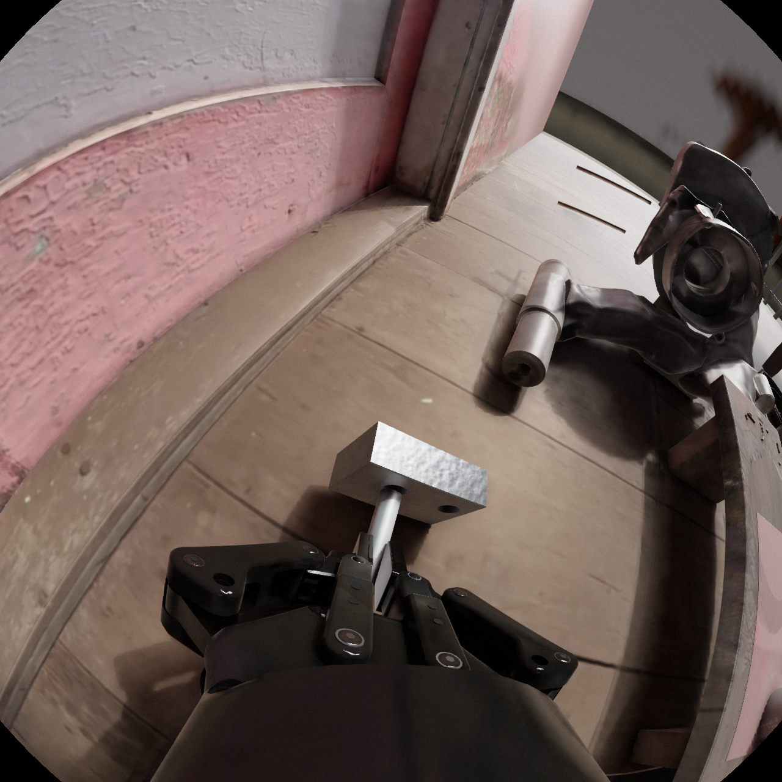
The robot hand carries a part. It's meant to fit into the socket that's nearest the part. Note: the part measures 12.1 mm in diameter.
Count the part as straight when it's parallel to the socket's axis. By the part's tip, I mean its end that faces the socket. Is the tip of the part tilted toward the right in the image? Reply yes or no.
yes

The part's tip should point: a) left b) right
a

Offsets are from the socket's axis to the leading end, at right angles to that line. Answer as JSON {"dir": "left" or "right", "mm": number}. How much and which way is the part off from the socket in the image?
{"dir": "left", "mm": 1.6}
